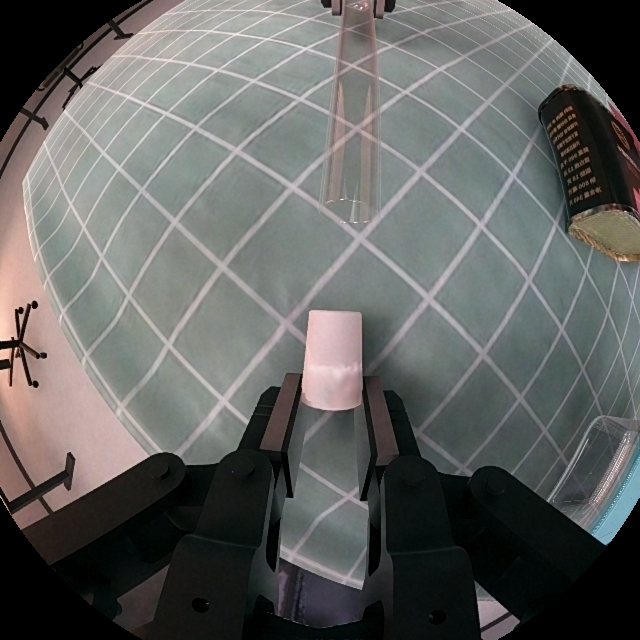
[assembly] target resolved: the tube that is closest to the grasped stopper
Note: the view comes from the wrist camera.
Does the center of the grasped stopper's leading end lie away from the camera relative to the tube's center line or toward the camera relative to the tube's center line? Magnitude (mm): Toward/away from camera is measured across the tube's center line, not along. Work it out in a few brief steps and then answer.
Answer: Leading end at (335, 311), tube at (349, 214)
Gap along the axis ≈ 31.3 mm
Pushed straight in, it lands at (343, 213)
Its miss has a component of 0.4 px away from the camera
Scale that way ≈ 1.17 px/mm
Offset = 0.4 / 1.17 = 0.3 mm
Answer: away, 0.3 mm

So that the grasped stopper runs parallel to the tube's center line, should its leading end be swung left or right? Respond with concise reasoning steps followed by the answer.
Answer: Leading end at (335, 311)
20 mm back along its center line: (332, 375)
If it were straight, that would be at (329, 375)
The difference has a component of 3.4 px right
At about 3.21 px/mm, that's 3.4 / 3.21 = 1.1 mm
Its rear end leans asin(1.1 / 20) = 3° that way, so its leading end points left
Answer: right

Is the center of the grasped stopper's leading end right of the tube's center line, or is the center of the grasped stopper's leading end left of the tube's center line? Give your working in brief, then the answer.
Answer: Leading end at (335, 311), tube at (349, 214)
Gap along the axis ≈ 31.3 mm
Pushed straight in, it lands at (343, 213)
Its miss has a component of 5.7 px left
Scale that way ≈ 3.14 px/mm
Offset = 5.7 / 3.14 = 1.8 mm
Answer: left

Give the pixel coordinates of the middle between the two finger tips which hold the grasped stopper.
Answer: (331, 408)

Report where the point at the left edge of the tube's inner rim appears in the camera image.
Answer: (320, 212)

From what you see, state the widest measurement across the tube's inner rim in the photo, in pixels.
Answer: 57 px

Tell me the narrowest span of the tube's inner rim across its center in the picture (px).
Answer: 21 px

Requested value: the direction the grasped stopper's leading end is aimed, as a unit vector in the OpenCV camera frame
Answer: [0.04, -1.00, -0.02]
